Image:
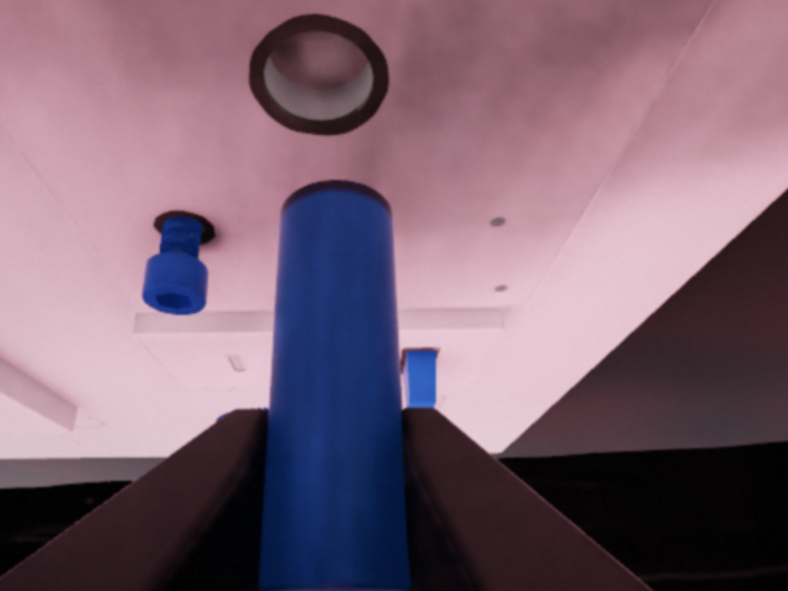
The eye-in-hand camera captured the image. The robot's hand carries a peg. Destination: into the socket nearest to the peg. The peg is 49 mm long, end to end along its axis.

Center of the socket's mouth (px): (318, 82)
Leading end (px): (336, 217)
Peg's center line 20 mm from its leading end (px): (336, 342)
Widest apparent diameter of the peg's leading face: 112 px
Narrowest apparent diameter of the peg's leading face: 73 px
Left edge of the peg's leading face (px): (280, 216)
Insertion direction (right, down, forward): [-0.01, -0.92, 0.39]
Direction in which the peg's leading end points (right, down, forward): [-0.01, -0.91, 0.42]
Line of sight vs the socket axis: 41°
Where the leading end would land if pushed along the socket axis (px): (336, 91)
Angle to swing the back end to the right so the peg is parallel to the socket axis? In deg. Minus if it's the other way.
0
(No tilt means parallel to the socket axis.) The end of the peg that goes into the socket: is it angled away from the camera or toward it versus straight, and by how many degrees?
Away from the camera, 2°
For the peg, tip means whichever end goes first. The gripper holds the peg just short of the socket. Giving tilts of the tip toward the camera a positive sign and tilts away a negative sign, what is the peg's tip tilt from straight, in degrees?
-2°
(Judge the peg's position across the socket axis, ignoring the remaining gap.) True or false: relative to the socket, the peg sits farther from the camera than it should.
True
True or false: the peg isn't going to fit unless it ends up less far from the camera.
True
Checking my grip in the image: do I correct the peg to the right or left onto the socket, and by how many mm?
Left, 3 mm
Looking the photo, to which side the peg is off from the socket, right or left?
Right
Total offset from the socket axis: 3 mm
